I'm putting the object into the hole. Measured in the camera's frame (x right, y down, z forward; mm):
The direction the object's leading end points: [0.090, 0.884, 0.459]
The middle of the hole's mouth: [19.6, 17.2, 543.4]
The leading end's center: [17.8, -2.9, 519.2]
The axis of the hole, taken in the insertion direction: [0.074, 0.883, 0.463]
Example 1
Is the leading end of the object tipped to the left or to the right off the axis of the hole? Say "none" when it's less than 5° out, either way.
none
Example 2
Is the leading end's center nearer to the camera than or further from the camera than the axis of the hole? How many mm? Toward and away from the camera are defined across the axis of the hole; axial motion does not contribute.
nearer, 12.1 mm
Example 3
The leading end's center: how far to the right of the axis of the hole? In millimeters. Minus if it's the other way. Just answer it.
+0.4
